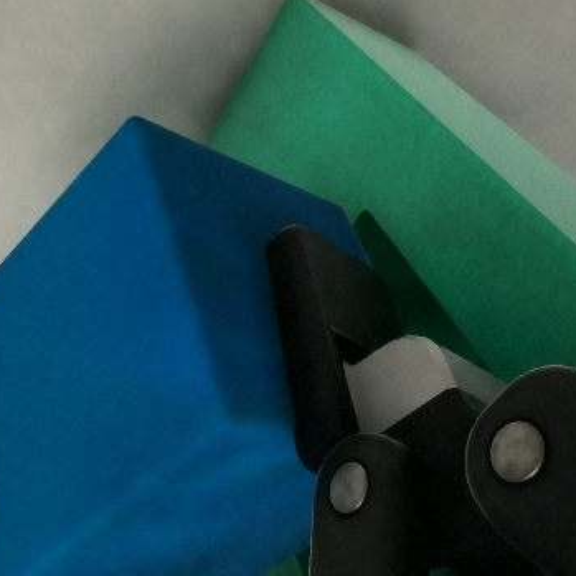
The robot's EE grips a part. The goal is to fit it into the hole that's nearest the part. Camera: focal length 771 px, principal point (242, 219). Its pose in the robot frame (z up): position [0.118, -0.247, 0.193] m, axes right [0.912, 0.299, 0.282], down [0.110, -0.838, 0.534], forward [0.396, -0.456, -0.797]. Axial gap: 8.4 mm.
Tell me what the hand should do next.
Swing the part's back end 13 degrees away from the camera, pivoting on its leading end. Turn it 13 degrees counterclockwise, as seen from its back end. Shift the part 3.6 mm towards the camera. Then push it straight in.
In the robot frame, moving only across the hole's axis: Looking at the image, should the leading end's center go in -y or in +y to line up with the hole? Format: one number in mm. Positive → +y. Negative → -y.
2.4
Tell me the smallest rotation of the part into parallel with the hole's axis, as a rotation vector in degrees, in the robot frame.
[-2, -11, 7]
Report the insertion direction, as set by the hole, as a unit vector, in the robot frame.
[0.98, -0.20, 0.00]
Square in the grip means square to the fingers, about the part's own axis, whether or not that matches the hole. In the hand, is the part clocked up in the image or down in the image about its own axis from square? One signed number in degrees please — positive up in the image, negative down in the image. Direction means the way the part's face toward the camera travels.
-1
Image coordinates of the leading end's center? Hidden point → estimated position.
(296, 391)
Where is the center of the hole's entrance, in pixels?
(345, 399)
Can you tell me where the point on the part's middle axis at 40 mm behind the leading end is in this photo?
(116, 359)
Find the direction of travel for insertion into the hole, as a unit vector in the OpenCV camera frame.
[0.83, 0.28, 0.48]
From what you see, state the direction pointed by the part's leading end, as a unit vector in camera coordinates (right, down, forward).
[0.70, 0.26, 0.67]
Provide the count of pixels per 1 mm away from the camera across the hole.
3.5
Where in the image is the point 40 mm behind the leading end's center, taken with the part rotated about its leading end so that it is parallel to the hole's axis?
(90, 347)
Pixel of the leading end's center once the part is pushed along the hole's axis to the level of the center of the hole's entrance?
(332, 398)
